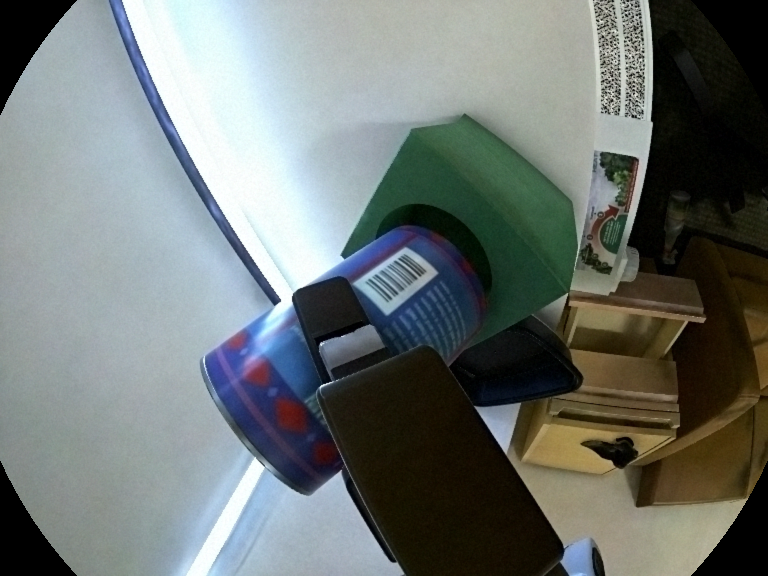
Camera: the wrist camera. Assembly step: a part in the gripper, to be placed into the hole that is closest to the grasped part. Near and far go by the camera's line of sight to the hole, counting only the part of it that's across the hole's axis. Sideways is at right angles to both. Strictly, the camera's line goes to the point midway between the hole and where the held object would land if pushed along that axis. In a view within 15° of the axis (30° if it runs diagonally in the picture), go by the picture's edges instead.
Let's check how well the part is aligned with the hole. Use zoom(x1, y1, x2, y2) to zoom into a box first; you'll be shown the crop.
zoom(210, 140, 570, 500)
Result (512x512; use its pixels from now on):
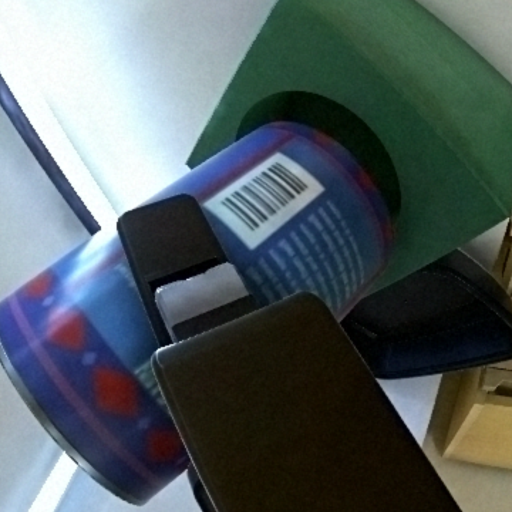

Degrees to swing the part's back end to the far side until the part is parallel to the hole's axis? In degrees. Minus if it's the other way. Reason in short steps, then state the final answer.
If it were straight, the part would be seen about 45° from end-on
It's seen about 55° from end-on
Its back end leans 55 - 45 = 10° to the far side, so its leading end points to the near side
=> -10
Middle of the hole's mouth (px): (309, 183)
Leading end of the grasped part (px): (313, 207)
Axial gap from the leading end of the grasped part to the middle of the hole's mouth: 8.0 mm
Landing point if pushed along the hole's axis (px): (323, 197)
